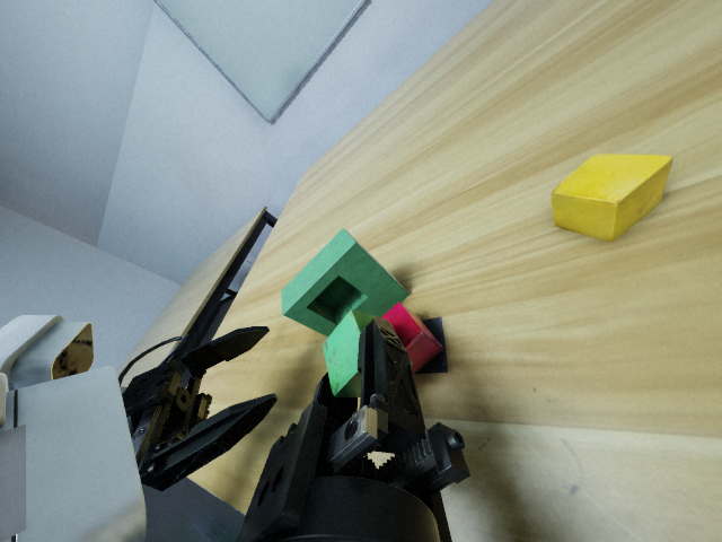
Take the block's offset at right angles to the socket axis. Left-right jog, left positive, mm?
4.1 mm
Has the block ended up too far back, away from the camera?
No
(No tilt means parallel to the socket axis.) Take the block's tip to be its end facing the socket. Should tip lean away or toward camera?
away
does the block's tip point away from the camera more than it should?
no
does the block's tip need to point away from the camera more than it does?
yes
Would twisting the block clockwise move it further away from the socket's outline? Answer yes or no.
No
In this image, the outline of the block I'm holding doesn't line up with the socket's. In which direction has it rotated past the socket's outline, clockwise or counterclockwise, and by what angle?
Counterclockwise, 13°.
